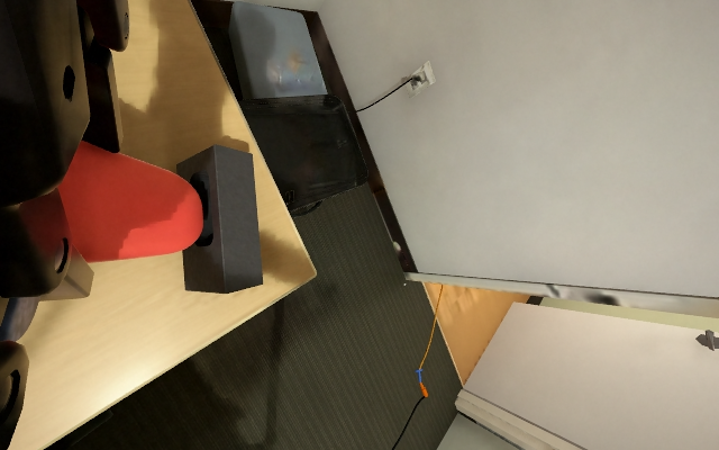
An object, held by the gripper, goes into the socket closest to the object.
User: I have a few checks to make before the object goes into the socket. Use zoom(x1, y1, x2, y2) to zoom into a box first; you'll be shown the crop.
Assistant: zoom(10, 70, 260, 320)
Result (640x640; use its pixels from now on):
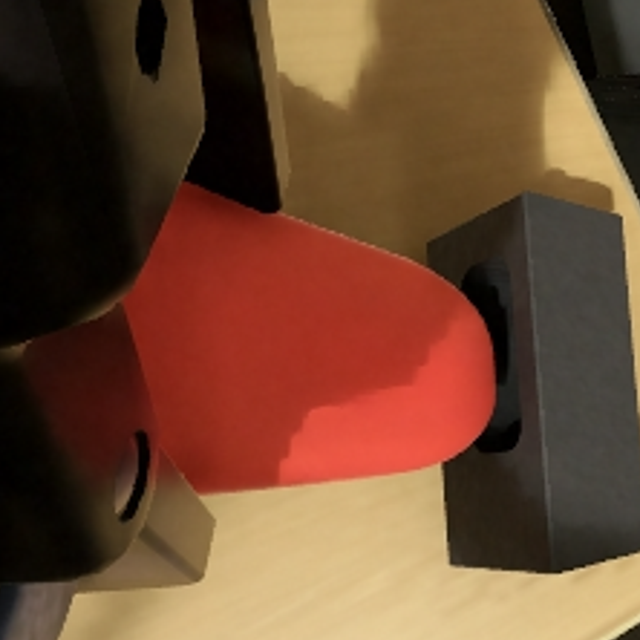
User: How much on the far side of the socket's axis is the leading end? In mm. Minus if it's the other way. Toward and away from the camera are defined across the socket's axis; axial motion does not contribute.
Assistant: -1.4
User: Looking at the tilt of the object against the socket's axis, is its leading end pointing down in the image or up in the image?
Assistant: down
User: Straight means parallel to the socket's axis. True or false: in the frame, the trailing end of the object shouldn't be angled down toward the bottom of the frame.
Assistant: False
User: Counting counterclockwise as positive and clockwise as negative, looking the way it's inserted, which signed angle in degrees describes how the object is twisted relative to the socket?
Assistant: 3°
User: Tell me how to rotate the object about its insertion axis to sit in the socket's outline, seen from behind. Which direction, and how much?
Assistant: Clockwise, 3 degrees
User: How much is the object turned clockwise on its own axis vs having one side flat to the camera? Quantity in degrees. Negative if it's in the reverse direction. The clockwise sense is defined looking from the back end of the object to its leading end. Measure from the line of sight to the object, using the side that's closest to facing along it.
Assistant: -15
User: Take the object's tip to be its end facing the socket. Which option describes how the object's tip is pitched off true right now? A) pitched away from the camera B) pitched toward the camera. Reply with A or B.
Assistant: A
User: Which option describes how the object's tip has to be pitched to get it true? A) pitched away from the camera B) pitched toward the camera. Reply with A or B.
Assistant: B
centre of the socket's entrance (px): (489, 356)
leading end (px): (466, 376)
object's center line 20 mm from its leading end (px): (355, 363)
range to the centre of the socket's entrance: 14.6 cm
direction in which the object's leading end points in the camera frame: [0.20, 0.07, 0.98]
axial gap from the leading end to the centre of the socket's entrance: 4.6 mm
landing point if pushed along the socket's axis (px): (493, 377)
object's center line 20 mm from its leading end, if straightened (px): (329, 375)
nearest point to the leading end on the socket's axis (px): (463, 355)
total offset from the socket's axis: 4.3 mm
